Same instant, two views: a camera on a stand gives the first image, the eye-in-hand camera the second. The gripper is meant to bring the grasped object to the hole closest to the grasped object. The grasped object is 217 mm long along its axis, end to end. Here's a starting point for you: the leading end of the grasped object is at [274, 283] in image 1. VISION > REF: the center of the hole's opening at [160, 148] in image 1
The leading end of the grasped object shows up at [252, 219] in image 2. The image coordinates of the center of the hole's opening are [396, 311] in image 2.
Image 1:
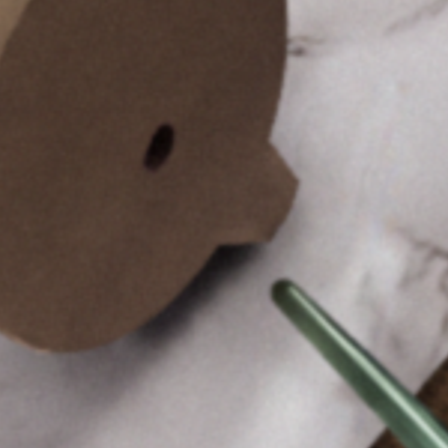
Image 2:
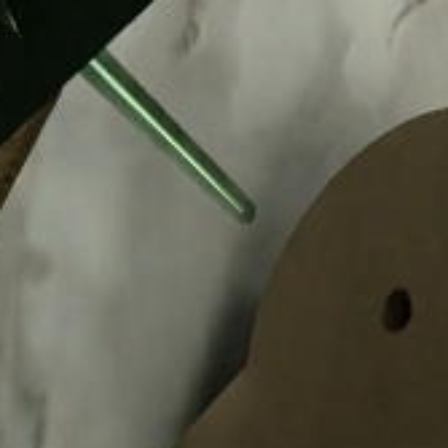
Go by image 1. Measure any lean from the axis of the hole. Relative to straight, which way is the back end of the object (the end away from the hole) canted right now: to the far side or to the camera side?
Camera side
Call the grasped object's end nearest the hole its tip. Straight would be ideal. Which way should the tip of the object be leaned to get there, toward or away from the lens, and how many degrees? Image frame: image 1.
Toward the lens, 5°
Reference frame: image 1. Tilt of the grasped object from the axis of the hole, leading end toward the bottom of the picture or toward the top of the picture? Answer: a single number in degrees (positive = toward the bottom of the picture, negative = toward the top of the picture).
-15
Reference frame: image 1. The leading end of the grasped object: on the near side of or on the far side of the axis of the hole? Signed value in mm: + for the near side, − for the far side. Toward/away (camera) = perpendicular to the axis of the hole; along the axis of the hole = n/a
-3.8
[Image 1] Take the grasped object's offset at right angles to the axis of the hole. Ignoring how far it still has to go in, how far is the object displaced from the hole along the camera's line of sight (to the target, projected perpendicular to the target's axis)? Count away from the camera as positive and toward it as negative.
+3.8 mm
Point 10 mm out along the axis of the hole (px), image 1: [246, 195]
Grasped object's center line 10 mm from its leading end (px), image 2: [183, 154]
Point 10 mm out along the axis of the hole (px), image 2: [323, 269]
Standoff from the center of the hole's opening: 15.2 mm
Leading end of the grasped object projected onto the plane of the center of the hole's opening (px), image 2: [361, 280]
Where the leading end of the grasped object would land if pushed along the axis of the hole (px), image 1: [150, 214]
